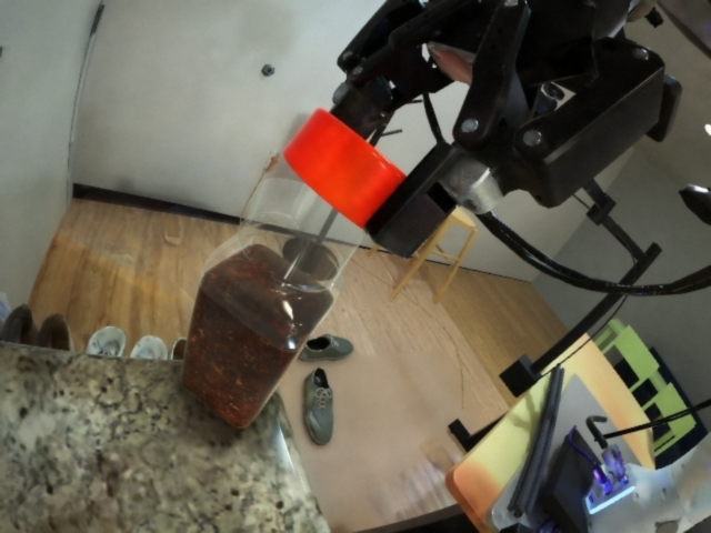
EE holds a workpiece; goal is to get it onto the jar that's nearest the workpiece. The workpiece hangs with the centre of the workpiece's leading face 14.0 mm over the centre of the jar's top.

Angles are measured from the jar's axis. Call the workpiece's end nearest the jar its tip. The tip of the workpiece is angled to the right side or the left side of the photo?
It is angled to the left side.
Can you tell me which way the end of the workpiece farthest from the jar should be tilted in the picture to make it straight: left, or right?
Left
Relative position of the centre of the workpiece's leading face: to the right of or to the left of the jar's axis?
right
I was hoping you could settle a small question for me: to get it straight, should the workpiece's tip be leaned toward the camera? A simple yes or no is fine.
No
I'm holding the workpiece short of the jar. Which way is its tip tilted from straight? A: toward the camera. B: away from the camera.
A
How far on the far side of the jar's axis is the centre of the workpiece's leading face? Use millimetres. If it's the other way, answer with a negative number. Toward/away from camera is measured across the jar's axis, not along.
-6.2
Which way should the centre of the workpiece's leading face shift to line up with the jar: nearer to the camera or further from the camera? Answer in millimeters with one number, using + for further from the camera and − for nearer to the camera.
6.2
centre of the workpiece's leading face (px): x=340, y=195
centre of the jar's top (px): x=312, y=209
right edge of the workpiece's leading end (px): x=395, y=239
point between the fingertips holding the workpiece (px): x=336, y=203
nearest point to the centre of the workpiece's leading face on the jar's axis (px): x=326, y=181
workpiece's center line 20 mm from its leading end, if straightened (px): x=366, y=151
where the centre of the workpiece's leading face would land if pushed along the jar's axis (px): x=324, y=223
